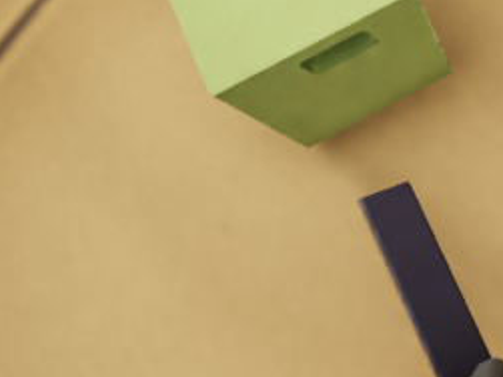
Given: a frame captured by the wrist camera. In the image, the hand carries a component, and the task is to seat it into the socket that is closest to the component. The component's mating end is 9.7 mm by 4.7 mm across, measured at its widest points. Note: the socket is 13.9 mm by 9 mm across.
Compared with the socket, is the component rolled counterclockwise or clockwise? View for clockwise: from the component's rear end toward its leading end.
clockwise
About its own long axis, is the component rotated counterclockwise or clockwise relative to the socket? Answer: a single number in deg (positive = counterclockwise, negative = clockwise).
-26
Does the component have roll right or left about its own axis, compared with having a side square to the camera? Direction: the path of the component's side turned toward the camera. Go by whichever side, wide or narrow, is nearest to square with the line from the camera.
right
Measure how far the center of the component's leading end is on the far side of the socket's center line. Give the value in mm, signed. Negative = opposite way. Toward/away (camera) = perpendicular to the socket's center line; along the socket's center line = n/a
-3
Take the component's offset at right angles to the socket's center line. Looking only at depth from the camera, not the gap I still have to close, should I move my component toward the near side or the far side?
Toward the far side.
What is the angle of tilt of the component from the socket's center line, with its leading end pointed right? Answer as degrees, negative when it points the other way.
1
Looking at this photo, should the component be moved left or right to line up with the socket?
It should be moved right.
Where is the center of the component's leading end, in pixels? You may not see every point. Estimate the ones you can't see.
(382, 189)
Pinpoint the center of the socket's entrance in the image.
(339, 53)
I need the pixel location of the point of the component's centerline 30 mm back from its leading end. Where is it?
(460, 363)
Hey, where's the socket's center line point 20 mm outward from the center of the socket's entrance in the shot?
(387, 151)
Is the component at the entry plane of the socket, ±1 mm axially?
no
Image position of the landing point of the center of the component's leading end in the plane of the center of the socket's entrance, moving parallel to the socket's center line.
(318, 56)
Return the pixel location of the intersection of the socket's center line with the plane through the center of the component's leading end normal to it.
(402, 183)
